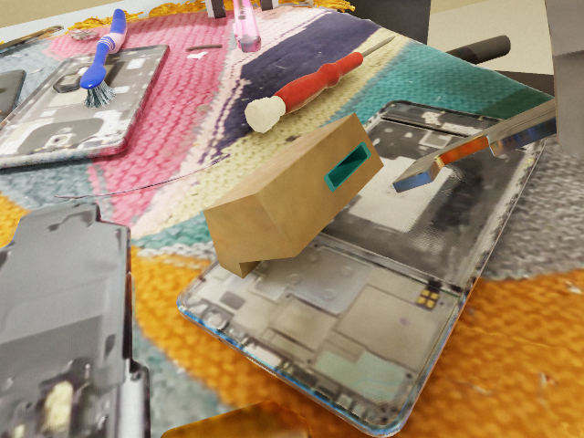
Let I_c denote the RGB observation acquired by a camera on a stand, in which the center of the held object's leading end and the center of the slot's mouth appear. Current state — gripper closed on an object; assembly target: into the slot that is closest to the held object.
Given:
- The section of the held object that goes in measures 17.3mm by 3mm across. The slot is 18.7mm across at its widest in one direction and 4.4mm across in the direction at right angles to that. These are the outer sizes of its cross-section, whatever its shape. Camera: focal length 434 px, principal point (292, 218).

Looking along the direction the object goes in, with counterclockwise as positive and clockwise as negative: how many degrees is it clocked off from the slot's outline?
-5°
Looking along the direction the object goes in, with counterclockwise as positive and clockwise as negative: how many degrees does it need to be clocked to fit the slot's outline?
5°
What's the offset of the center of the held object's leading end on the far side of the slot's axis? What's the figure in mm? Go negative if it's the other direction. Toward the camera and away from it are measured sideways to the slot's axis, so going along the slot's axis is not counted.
-5.1
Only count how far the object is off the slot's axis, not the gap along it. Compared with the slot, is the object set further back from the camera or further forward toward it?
Further forward
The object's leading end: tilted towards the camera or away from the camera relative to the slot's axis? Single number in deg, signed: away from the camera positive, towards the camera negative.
-10
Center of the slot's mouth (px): (348, 165)
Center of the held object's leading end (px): (402, 178)
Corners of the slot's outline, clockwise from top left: (327, 175), (361, 144), (367, 156), (335, 188)
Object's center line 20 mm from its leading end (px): (479, 146)
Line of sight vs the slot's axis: 48°
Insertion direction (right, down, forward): [-0.61, 0.14, 0.78]
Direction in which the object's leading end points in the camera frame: [-0.69, 0.30, 0.66]
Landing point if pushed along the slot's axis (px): (344, 193)
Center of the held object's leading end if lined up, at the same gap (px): (406, 146)
